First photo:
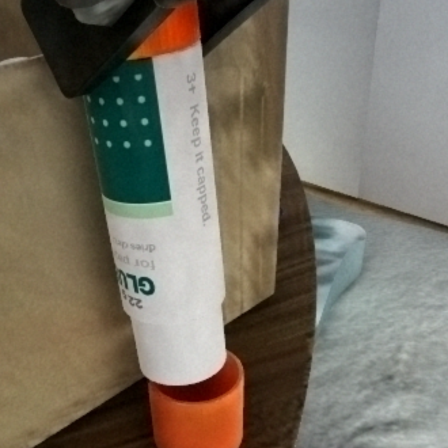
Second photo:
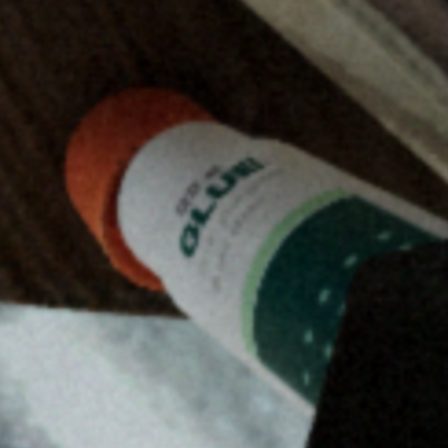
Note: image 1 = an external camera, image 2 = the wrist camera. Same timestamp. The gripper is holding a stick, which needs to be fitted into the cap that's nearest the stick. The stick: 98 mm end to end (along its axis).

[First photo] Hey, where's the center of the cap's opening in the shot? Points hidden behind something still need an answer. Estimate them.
(195, 371)
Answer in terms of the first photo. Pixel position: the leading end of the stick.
(182, 359)
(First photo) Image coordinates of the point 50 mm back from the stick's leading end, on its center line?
(157, 182)
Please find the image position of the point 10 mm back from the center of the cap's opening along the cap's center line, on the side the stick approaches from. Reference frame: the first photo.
(193, 343)
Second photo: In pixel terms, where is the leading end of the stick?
(194, 199)
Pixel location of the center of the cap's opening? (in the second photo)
(185, 209)
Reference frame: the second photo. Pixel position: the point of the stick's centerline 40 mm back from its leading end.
(317, 279)
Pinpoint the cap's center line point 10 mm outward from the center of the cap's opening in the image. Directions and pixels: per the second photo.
(206, 232)
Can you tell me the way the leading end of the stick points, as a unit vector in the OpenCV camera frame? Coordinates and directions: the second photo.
[-0.48, -0.15, 0.87]
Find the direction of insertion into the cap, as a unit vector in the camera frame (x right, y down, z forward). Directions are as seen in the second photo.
[-0.41, -0.23, 0.88]
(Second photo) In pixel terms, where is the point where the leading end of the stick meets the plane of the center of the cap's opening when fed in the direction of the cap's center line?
(185, 189)
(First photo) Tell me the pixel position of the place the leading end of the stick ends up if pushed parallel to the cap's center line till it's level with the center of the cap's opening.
(183, 372)
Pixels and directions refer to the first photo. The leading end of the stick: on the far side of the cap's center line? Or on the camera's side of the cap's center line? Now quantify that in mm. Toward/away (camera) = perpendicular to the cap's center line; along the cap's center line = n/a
0 mm
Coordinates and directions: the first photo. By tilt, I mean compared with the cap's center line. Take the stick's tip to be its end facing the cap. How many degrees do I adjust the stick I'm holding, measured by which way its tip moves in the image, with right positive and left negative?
-4°
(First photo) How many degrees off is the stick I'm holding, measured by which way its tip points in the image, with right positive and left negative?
4°
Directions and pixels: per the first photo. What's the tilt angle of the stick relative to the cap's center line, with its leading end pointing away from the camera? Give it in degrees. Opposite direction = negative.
-5
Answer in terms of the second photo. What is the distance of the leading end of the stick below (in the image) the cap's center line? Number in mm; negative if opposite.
-3
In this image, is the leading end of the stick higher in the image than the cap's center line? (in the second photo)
Yes
